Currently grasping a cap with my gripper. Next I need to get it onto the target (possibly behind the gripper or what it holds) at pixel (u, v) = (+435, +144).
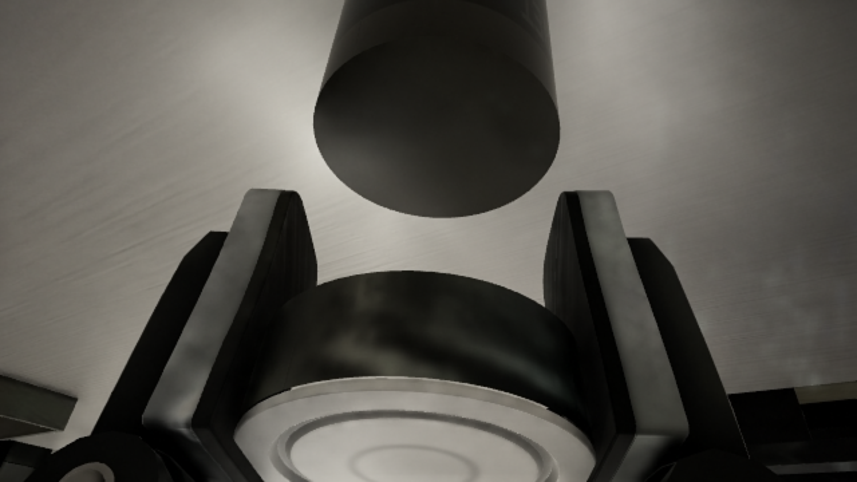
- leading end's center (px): x=420, y=369
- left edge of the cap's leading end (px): x=266, y=357
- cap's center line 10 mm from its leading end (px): x=415, y=446
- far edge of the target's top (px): x=429, y=218
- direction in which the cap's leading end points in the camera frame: [0.06, -0.73, 0.68]
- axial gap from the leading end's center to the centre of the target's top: 37 mm
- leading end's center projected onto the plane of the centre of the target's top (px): x=436, y=159
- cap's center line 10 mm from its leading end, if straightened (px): x=414, y=450
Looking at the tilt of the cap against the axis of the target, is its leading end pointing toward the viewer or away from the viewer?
away
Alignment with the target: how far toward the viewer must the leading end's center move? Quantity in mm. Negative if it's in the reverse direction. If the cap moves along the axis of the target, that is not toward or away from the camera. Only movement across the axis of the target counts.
+3
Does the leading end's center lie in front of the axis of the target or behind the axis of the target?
behind
